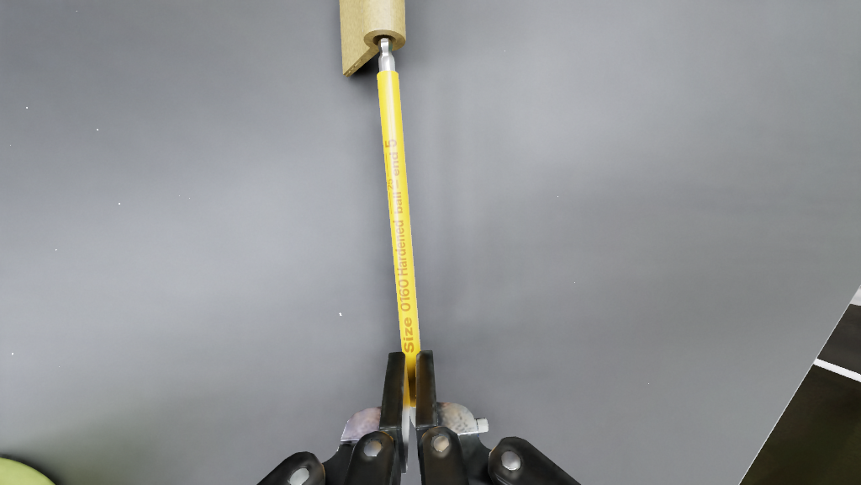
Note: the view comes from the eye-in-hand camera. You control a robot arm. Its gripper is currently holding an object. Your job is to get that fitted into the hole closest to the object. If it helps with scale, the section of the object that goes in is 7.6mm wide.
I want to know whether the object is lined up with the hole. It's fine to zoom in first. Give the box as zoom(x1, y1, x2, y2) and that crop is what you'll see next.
zoom(330, 0, 440, 110)
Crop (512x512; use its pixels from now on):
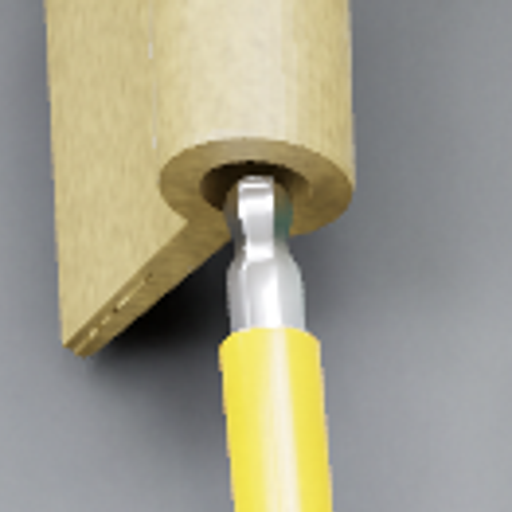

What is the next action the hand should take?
Swing the object's rear end 3 deg left and 3 deg closer to the camera, pivoting on its leading end. Move the object 3.0 mm farther from the camera. Then guide it straight in.
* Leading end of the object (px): [255, 185]
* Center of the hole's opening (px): [256, 190]
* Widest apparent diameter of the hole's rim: 113 px
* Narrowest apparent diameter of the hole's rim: 58 px
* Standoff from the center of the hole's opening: 1.0 mm
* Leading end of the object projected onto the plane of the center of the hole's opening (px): [255, 170]
